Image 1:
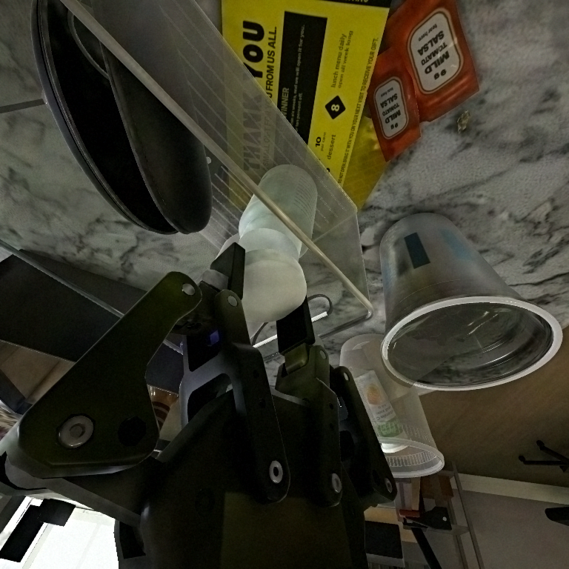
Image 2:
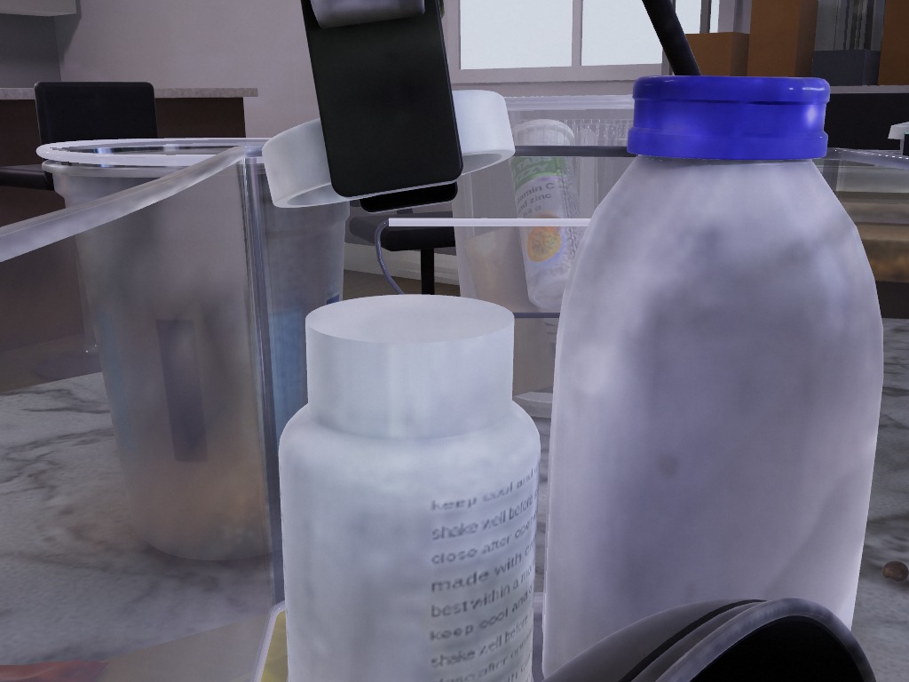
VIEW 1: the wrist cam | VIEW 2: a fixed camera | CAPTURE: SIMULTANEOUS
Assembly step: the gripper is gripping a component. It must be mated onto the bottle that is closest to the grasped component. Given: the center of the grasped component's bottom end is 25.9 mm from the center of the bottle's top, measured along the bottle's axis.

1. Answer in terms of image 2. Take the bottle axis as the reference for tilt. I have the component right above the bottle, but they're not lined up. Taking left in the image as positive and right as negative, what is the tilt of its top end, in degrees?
11°

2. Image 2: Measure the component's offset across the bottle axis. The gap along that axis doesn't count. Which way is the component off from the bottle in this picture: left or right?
left

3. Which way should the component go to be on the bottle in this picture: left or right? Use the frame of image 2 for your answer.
right

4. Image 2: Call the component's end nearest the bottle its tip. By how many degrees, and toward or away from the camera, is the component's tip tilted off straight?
11 degrees, toward the camera.

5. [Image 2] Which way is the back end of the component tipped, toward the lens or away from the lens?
Away from the lens
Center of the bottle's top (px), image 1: (267, 255)
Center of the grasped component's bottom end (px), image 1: (263, 282)
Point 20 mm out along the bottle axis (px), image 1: (261, 275)
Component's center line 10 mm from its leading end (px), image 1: (264, 294)
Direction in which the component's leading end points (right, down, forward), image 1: [-0.13, -0.66, 0.74]
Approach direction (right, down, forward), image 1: [0.14, -0.67, 0.73]
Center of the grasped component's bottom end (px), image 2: (395, 180)
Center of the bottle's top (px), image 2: (410, 315)
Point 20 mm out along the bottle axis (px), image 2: (407, 212)
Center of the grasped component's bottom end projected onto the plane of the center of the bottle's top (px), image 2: (398, 313)
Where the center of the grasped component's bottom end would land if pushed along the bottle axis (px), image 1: (271, 255)

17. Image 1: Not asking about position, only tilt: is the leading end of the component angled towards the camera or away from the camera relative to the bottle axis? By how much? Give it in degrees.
5° away

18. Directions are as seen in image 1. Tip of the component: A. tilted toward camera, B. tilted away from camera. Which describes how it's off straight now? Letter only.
B
